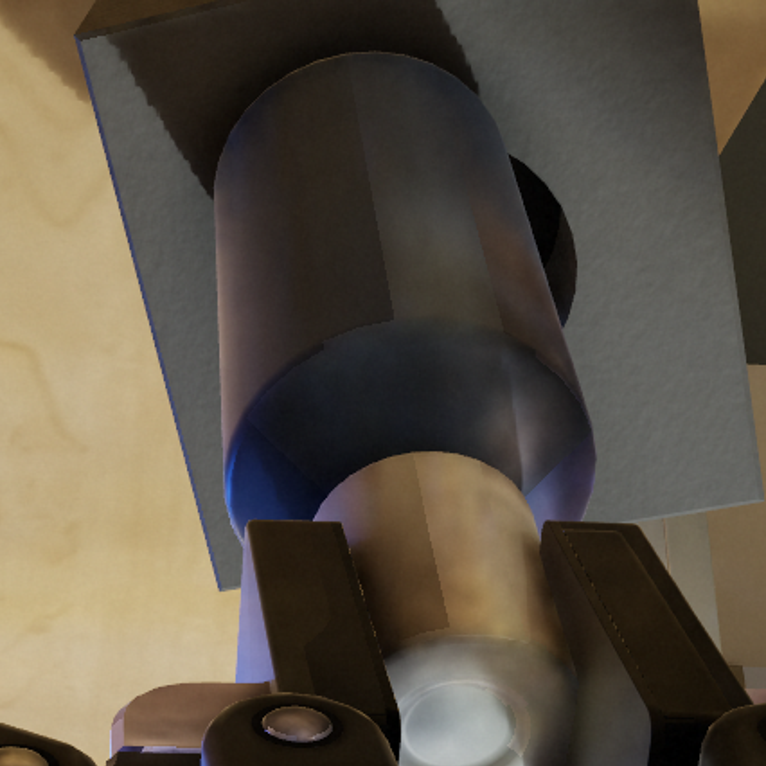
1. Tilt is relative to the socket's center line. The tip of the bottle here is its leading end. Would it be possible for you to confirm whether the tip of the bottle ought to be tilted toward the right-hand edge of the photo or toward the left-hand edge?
It ought to be tilted toward the right-hand edge.
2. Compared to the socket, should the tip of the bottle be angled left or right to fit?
Right.
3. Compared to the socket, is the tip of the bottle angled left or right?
Left.
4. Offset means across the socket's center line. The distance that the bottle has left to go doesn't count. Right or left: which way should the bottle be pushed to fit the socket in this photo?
It should be pushed to the right.
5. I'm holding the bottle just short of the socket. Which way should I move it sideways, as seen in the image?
Right.
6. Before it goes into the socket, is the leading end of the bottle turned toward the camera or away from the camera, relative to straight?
toward
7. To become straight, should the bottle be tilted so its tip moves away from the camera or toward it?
It should be tilted so its tip moves away from the camera.
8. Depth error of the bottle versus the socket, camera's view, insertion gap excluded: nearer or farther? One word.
nearer
